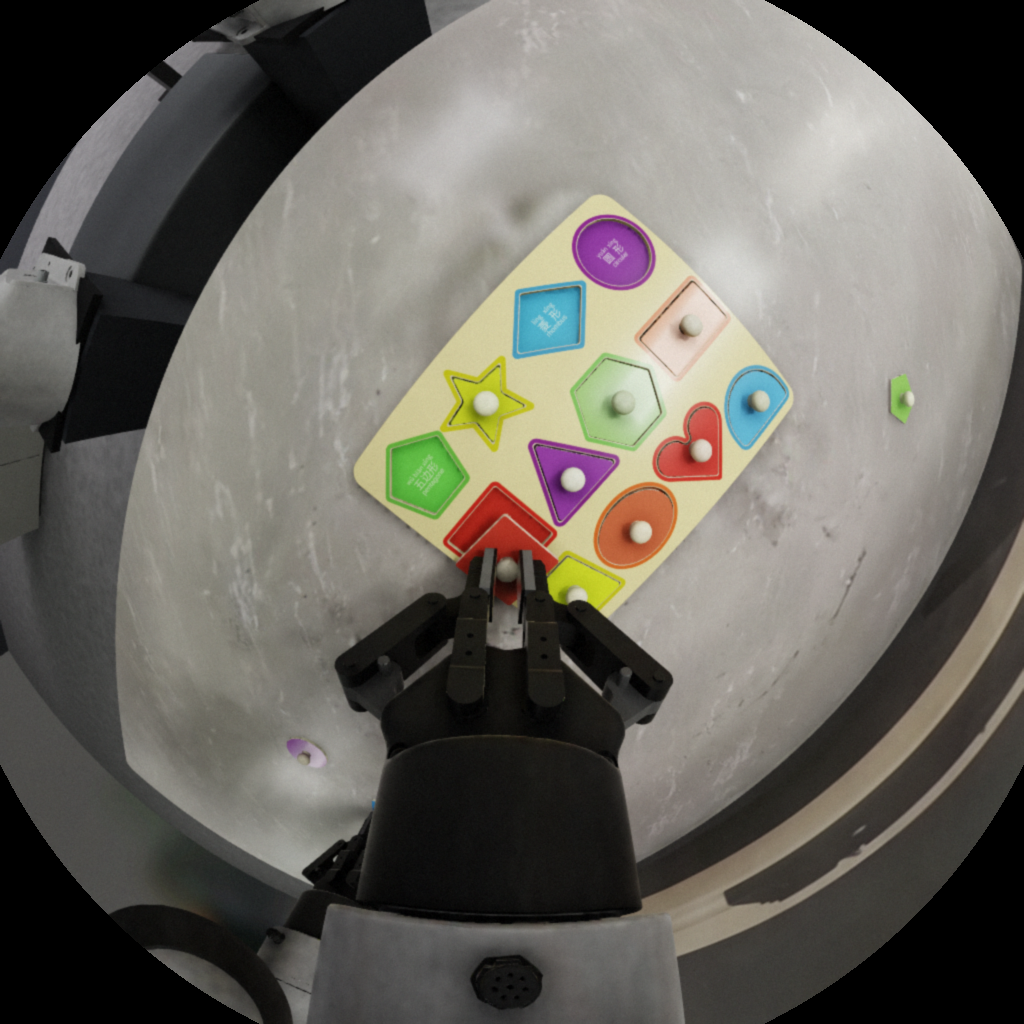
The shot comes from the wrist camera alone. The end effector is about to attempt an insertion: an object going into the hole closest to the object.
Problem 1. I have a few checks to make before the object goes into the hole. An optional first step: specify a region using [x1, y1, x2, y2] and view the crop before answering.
[420, 430, 670, 680]
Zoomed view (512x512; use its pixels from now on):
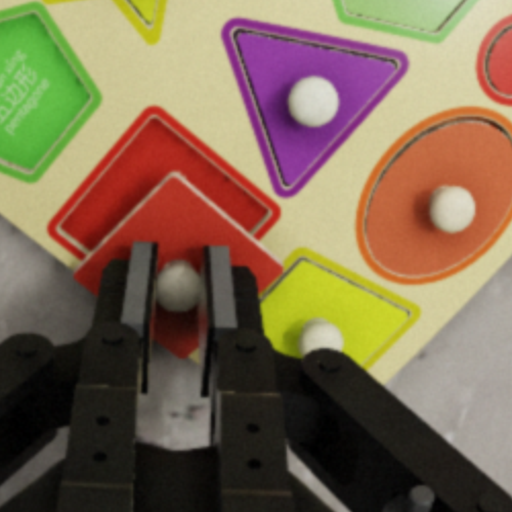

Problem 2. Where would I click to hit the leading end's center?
(178, 268)

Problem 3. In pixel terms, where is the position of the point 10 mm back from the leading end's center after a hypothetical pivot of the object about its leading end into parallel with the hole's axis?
(178, 282)

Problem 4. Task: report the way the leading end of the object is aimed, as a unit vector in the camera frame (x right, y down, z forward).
[0.00, -0.39, 0.92]

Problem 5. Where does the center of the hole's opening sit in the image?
(163, 221)

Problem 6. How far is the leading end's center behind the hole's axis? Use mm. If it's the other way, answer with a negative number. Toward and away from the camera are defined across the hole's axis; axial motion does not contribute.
11.5

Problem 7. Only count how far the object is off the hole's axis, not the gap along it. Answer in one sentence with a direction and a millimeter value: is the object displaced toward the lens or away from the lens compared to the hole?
It is displaced 11.5 mm away from the lens.

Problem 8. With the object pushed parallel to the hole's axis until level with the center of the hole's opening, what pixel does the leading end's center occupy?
(178, 259)

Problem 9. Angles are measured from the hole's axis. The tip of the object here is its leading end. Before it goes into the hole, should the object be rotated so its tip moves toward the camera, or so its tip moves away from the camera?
It should be rotated so its tip moves away from the camera.

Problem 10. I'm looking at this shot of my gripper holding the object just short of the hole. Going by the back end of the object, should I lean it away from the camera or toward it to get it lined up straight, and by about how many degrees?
Toward the camera, 7°

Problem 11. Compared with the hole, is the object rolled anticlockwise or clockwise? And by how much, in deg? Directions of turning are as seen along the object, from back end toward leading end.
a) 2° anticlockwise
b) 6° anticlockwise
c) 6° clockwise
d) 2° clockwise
d

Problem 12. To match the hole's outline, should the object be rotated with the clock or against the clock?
against

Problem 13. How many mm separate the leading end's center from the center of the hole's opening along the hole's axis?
6.0 mm
